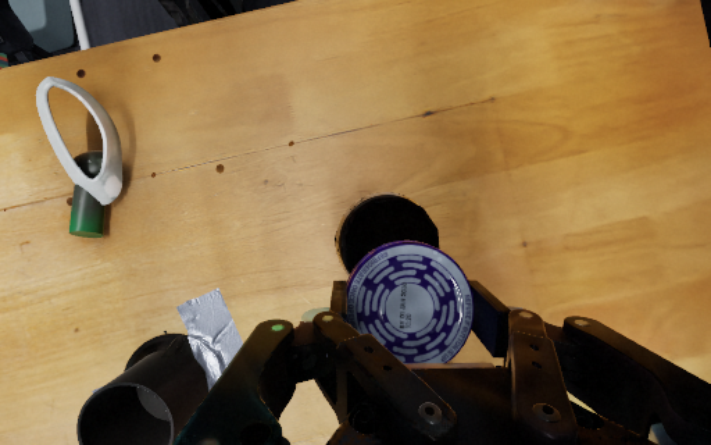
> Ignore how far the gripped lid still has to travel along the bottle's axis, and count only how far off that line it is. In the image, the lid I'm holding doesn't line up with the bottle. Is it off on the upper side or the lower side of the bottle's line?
lower

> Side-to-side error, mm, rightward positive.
5.6 mm
